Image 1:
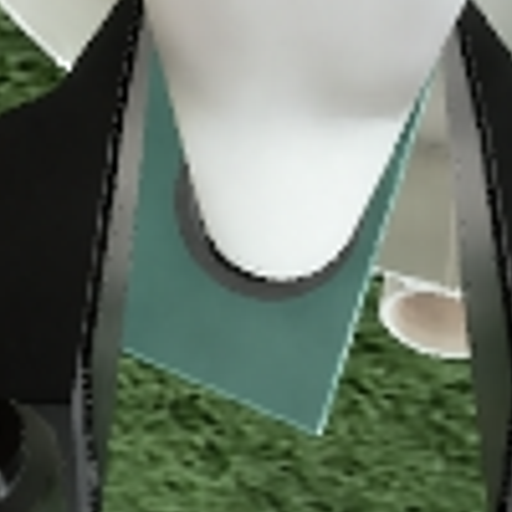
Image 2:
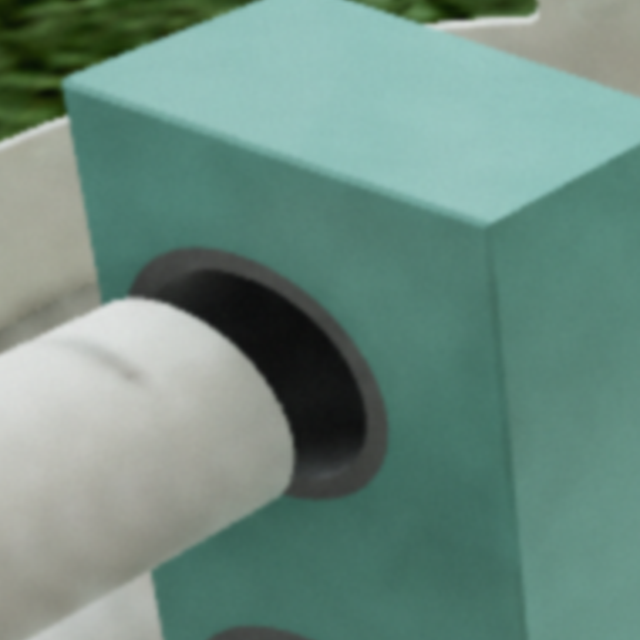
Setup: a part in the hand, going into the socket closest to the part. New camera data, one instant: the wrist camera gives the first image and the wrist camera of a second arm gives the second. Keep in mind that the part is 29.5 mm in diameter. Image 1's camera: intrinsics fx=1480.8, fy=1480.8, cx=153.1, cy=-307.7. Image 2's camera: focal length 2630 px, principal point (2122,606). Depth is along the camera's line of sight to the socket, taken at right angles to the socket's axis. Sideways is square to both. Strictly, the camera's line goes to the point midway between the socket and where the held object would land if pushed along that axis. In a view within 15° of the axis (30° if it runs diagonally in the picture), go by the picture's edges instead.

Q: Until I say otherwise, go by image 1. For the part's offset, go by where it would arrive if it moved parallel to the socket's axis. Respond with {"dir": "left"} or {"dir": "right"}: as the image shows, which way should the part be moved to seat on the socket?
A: {"dir": "left"}

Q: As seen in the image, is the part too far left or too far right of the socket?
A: Too far right

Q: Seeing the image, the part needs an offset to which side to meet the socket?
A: The left

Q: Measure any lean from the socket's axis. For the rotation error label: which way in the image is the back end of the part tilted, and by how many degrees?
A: Right, 3°

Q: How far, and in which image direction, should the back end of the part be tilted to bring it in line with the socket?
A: 3° to the left

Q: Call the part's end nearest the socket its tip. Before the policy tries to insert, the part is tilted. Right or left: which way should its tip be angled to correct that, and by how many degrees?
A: Right, 3 degrees
